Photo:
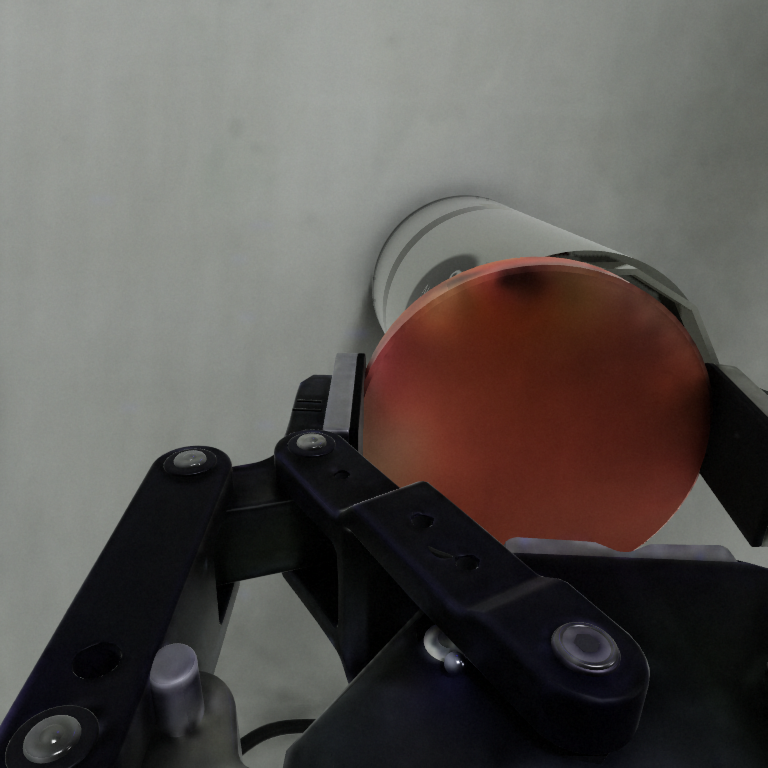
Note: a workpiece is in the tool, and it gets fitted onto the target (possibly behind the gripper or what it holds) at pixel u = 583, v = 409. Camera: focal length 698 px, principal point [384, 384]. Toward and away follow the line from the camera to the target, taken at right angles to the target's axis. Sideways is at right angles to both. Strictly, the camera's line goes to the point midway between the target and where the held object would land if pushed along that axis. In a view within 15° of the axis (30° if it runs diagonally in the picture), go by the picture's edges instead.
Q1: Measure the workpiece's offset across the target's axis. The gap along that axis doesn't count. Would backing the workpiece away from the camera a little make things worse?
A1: No
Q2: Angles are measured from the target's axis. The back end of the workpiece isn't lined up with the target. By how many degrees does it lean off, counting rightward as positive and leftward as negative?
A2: -6.3°
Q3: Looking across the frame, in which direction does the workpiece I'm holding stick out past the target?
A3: To the left.
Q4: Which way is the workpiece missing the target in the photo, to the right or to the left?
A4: It's missing it to the left.
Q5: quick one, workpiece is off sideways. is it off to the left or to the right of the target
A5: to the left
